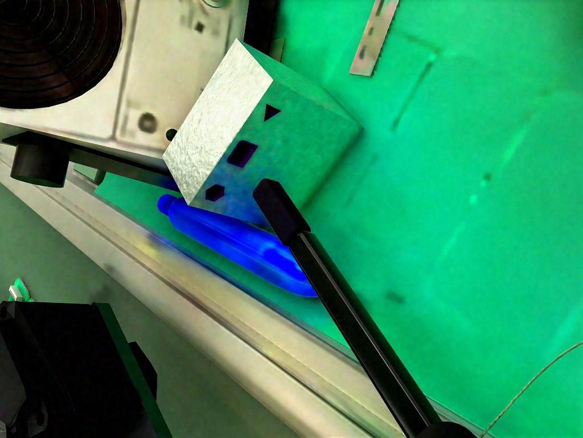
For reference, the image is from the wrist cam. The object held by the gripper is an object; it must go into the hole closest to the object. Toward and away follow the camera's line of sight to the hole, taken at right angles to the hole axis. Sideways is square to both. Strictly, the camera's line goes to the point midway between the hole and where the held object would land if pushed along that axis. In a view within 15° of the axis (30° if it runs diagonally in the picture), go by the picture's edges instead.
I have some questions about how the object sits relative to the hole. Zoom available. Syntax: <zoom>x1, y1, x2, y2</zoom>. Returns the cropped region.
<zoom>160, 80, 310, 230</zoom>
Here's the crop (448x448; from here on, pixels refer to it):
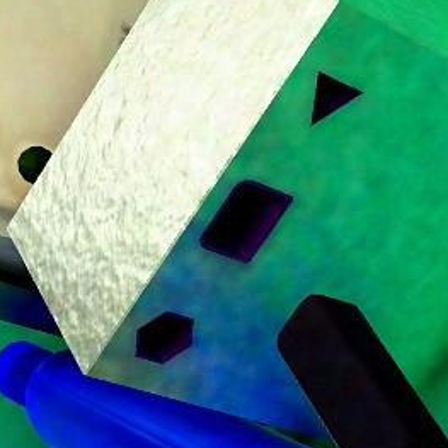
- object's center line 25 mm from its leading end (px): (376,420)
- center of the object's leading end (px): (309,318)
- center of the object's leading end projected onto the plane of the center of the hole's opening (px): (238,214)
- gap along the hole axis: 0.0304 m

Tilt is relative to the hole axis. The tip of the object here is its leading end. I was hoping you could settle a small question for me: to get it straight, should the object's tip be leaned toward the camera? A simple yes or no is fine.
No

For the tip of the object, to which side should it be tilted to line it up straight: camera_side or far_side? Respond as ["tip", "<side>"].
["tip", "far_side"]

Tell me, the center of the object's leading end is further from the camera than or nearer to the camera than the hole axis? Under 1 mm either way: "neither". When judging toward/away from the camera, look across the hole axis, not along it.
nearer

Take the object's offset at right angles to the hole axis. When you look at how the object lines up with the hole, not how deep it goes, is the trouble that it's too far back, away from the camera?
No
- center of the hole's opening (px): (245,221)

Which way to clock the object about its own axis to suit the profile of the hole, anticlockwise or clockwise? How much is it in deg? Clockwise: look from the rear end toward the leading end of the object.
clockwise, 2 degrees
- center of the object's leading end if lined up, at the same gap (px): (316,325)
